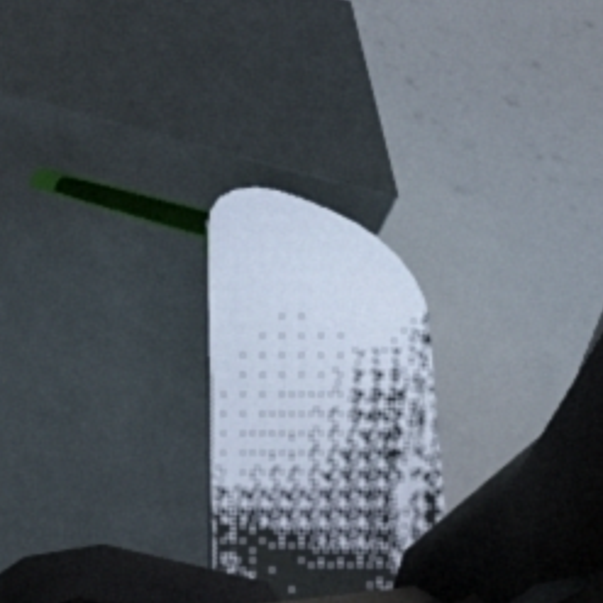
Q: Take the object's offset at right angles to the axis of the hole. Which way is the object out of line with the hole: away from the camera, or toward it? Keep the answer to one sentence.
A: It is out of line toward the camera.
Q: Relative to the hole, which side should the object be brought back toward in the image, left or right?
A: Left
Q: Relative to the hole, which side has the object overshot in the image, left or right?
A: Right
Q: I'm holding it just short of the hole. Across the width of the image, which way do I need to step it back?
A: To the left.
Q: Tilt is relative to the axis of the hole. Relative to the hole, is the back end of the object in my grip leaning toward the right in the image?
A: No
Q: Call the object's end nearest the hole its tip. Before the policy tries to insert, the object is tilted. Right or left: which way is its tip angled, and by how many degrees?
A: Right, 6 degrees
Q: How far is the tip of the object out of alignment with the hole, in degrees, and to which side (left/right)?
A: 6 degrees, right
